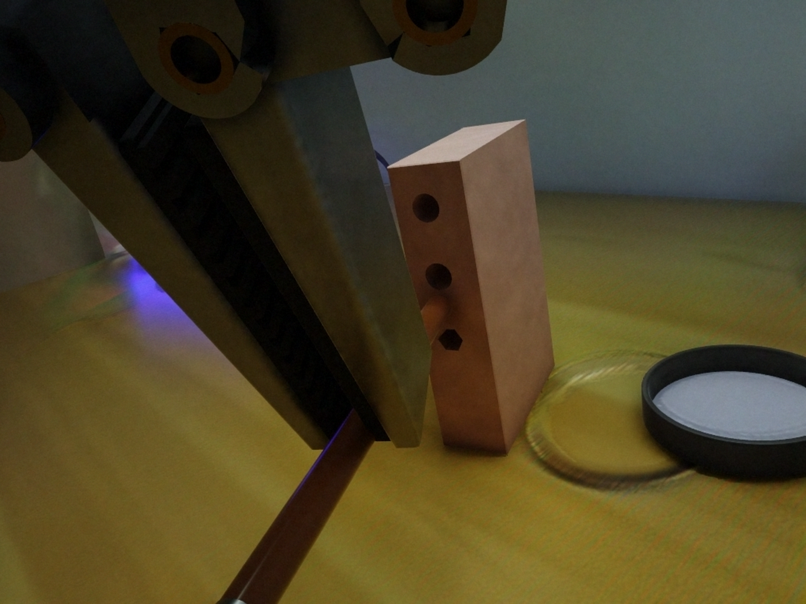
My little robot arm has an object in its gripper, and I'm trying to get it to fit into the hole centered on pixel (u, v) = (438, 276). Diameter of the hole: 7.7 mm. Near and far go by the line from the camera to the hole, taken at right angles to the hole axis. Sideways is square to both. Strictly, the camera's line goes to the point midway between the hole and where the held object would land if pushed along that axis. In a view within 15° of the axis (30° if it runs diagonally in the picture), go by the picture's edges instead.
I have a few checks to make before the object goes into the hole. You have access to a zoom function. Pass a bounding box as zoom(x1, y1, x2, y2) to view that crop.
zoom(370, 240, 500, 370)
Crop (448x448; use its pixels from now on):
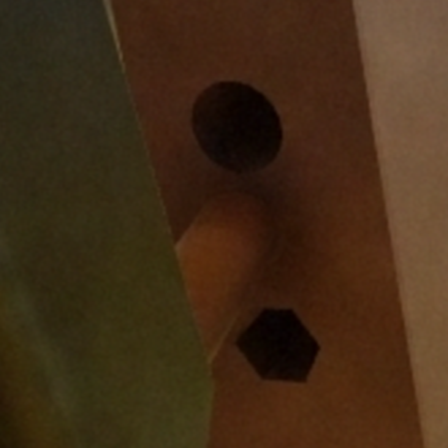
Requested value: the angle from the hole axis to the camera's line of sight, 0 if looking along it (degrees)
34
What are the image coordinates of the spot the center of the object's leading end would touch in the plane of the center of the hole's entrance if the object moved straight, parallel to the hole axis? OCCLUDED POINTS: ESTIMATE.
(247, 220)
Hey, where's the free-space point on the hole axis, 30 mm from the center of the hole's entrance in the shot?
(50, 300)
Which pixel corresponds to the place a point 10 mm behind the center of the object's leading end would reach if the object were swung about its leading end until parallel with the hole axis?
(185, 284)
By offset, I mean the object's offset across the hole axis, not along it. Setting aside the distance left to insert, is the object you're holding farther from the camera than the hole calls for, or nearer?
Farther
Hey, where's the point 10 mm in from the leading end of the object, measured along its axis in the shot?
(212, 270)
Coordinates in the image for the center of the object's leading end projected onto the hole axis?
(228, 134)
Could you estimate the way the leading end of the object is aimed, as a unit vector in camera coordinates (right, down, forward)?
[0.26, -0.31, 0.92]
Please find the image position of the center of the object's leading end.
(239, 228)
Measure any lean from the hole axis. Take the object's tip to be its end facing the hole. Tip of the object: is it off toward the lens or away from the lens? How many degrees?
Away from the lens, 14°
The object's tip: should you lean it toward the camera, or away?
toward
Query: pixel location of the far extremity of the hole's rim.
(207, 156)
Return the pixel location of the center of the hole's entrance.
(236, 127)
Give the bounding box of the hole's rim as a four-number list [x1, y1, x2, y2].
[191, 81, 282, 172]
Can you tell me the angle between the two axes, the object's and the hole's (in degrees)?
15
